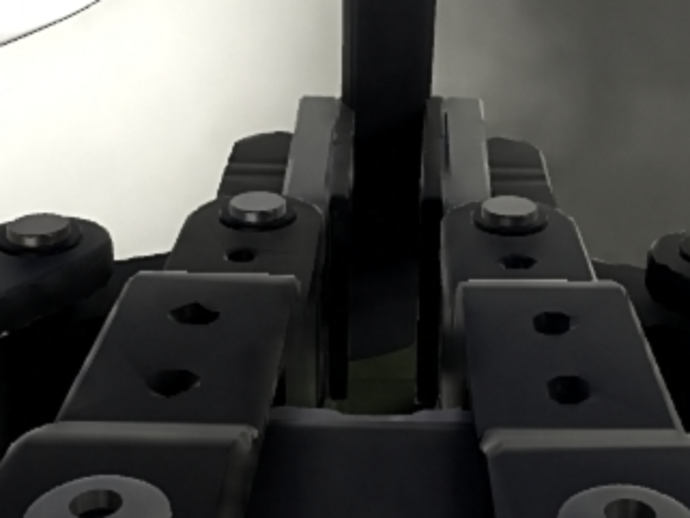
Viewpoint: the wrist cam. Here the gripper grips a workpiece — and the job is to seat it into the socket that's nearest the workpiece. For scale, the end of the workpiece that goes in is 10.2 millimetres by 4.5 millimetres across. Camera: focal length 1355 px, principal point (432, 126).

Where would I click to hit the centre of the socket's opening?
(392, 397)
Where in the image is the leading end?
(376, 355)
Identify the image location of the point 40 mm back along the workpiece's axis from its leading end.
(379, 57)
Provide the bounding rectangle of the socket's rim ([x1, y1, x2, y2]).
[332, 377, 452, 417]
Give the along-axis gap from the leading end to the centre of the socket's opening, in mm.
2 mm
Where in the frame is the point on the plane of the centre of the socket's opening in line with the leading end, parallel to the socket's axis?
(375, 366)
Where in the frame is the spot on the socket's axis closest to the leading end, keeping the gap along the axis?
(392, 385)
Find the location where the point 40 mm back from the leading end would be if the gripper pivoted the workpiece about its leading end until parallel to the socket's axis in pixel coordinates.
(380, 56)
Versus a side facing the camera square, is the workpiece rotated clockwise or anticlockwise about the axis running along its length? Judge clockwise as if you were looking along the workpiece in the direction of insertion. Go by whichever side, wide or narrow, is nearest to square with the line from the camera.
Anticlockwise
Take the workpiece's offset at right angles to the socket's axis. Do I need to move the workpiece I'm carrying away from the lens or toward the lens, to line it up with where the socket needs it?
I need to move it toward the lens.
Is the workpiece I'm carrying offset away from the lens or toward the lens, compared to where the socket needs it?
It's offset away from the lens.
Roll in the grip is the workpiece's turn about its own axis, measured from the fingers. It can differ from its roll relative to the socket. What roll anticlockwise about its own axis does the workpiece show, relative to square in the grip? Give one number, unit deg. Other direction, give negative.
+26
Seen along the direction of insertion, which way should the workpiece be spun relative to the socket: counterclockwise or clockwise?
It should be spun clockwise.
